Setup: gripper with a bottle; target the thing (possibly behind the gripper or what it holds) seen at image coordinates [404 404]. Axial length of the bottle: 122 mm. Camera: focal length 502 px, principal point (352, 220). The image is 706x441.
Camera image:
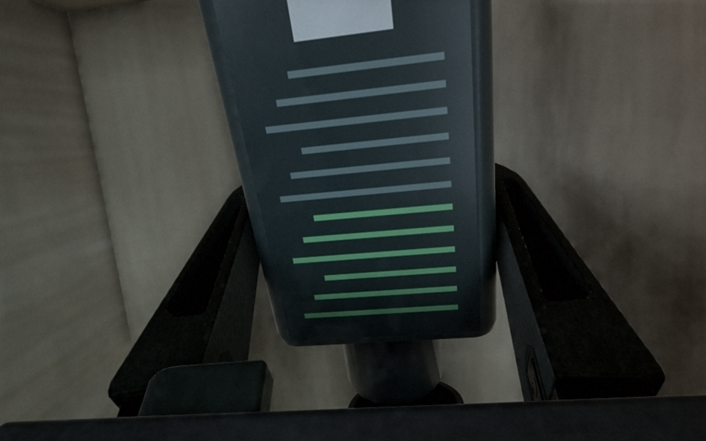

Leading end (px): (394, 368)
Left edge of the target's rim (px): (353, 408)
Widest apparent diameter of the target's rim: 103 px
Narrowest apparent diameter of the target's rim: 55 px
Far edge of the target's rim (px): (401, 379)
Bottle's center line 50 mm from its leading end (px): (377, 231)
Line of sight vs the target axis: 60°
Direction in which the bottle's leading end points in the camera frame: [0.13, 0.90, 0.42]
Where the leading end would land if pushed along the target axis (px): (397, 390)
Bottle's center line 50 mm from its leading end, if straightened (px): (378, 217)
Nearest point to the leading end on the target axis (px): (402, 381)
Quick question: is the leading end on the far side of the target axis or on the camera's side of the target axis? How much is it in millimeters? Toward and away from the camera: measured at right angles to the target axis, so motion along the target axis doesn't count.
Far side, 9 mm
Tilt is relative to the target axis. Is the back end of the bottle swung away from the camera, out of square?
No
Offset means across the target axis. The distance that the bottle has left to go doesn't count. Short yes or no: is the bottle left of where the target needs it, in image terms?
Yes
